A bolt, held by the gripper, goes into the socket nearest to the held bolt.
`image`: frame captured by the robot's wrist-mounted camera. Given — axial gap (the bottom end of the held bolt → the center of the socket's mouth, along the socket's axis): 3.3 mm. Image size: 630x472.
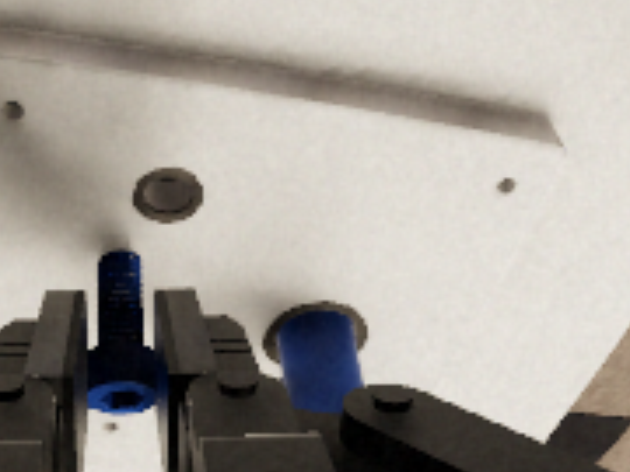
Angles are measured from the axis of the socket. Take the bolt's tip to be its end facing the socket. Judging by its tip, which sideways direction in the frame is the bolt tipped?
Left
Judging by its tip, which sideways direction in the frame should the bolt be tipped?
Right
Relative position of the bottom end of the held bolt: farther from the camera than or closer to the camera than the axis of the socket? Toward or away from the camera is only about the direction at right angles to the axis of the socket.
farther
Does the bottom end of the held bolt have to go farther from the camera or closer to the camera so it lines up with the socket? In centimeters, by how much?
1.3 cm closer
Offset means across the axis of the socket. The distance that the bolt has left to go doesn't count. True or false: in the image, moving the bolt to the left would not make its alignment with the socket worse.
False
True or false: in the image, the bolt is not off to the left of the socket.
False
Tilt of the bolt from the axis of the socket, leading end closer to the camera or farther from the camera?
closer
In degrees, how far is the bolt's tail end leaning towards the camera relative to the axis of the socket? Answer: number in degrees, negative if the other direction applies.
-12
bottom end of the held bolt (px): [119, 260]
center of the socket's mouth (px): [168, 196]
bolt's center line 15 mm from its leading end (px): [120, 331]
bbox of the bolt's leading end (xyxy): [97, 247, 141, 273]
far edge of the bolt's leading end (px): [119, 273]
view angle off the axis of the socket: 39 degrees
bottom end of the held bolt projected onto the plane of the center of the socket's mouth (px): [119, 248]
